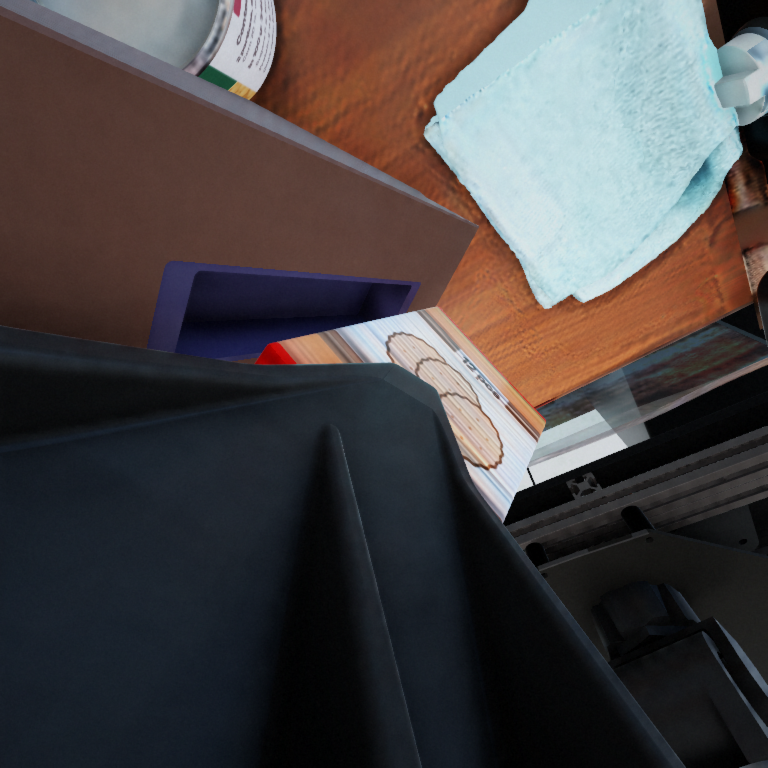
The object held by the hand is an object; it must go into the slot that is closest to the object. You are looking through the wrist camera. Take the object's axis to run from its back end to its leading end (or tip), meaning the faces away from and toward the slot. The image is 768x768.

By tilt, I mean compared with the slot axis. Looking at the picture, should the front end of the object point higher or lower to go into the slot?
lower

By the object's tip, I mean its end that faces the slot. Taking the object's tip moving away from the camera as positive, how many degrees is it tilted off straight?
-10.8°

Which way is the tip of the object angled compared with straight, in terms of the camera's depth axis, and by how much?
Toward the camera, 10.8°
